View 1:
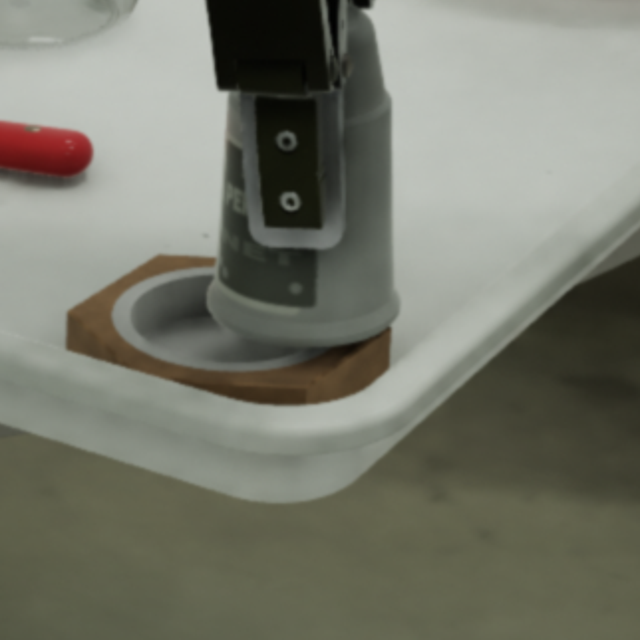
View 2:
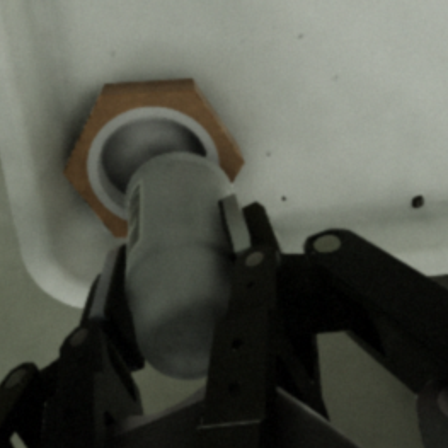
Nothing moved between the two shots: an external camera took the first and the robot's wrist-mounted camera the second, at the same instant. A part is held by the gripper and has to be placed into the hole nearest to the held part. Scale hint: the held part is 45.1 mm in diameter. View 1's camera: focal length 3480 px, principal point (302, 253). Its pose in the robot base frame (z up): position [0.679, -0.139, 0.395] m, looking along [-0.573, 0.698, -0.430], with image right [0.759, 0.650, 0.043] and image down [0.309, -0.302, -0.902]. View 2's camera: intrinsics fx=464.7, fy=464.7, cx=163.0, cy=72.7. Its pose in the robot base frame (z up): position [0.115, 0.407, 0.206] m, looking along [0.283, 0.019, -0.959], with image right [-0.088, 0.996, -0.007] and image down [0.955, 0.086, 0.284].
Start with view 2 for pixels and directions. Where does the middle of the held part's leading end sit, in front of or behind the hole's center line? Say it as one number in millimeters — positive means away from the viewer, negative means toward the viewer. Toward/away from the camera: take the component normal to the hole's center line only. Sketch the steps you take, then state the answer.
View 2: leading end at (179, 201), hole at (153, 168)
View 1: leading end at (303, 306), hole at (229, 317)
Let g be the gap along the axis, d the offset away from view 2's camera, and s the offset to the right in view 2
s ≈ 10.9 mm
In view 2 it looks 12.5 mm out along the axis: 0.47 g + 0.88 d - 0.05 s = 12.5
In view 1 it looks 3.2 mm out along the axis: 0.89 g - 0.26 d + 0.36 s = 3.2
Solving: g = 3.0 mm, d = 13.2 mm
So: 13.2

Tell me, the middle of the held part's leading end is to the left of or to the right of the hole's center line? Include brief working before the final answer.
Leading end at (179, 201), hole at (153, 168)
Gap along the axis ≈ 3.0 mm
Pushed straight in, it lands at (179, 197)
Its miss has a component of 26.2 px to the right
Scale that way ≈ 2.4 px/mm
Offset = 26.2 / 2.4 = 10.9 mm
So: right

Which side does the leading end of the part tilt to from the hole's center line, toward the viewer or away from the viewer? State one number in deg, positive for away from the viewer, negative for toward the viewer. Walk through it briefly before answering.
If it were straight, the part would be seen about 32° from end-on
It's seen about 30° from end-on
Its back end leans 32 - 30 = 2° toward the viewer, so its leading end points away from the viewer
So: 2
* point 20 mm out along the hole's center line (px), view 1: (232, 239)
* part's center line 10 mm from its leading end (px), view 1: (304, 267)
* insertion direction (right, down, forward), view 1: [-0.04, 0.90, 0.43]
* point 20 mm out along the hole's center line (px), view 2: (151, 194)
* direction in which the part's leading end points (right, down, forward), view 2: [0.00, -0.26, 0.97]
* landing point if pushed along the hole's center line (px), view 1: (303, 317)
